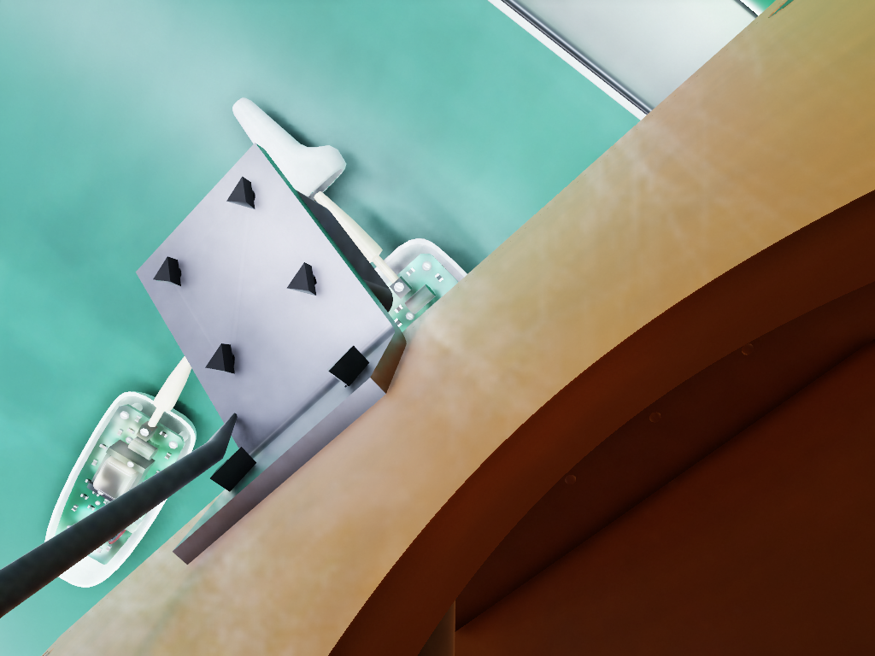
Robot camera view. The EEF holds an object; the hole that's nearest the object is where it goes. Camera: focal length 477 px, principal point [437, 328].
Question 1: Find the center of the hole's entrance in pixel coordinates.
[317, 192]
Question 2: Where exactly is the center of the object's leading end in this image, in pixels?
[317, 194]
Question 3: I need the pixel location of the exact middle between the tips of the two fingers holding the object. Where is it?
[454, 337]
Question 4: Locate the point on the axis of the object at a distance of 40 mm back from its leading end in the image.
[409, 295]
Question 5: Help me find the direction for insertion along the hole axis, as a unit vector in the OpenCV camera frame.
[-0.65, -0.74, -0.16]
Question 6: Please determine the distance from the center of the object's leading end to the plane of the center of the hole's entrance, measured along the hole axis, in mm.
2.4 mm
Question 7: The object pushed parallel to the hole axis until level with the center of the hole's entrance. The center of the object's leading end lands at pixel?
[311, 187]
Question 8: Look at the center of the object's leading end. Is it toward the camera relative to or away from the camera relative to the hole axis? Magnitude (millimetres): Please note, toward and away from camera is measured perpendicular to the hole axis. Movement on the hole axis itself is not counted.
Toward, 9.9 mm
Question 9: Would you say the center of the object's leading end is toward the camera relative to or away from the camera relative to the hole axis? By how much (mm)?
Toward, 9.9 mm
